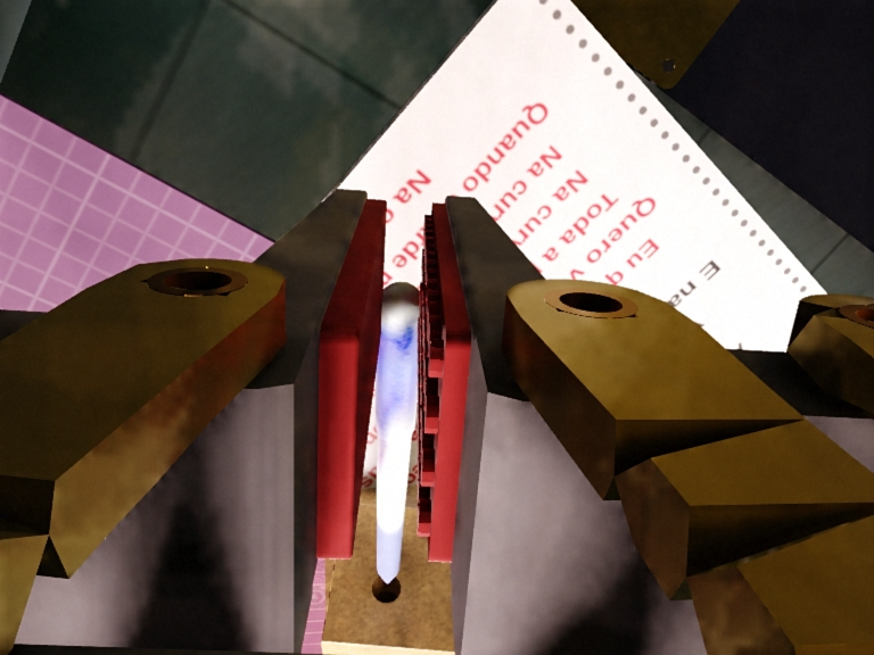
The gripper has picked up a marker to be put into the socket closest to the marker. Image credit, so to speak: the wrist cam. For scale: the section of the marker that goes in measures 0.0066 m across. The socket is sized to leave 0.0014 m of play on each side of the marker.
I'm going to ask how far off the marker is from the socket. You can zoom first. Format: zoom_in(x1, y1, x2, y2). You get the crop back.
zoom_in(340, 520, 460, 640)
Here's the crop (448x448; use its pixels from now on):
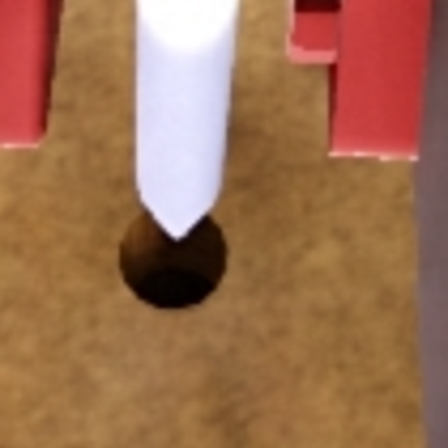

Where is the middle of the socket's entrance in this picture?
(173, 255)

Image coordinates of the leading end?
(177, 228)

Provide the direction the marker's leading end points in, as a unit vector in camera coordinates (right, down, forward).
[-0.07, 0.57, 0.82]

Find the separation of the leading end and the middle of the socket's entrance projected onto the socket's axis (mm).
3

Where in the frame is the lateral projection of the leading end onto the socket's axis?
(173, 243)

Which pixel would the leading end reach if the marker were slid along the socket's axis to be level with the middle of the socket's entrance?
(177, 240)

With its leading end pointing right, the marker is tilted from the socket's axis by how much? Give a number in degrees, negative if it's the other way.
-1

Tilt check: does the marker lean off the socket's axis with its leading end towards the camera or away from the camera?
Away

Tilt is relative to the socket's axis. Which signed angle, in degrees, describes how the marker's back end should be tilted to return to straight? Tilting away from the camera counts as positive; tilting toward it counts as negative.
+8°

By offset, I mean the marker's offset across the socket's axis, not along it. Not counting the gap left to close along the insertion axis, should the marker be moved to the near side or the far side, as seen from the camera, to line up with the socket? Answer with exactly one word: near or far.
near

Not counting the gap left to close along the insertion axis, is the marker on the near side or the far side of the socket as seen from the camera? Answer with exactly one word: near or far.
far

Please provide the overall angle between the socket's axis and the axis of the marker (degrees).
8
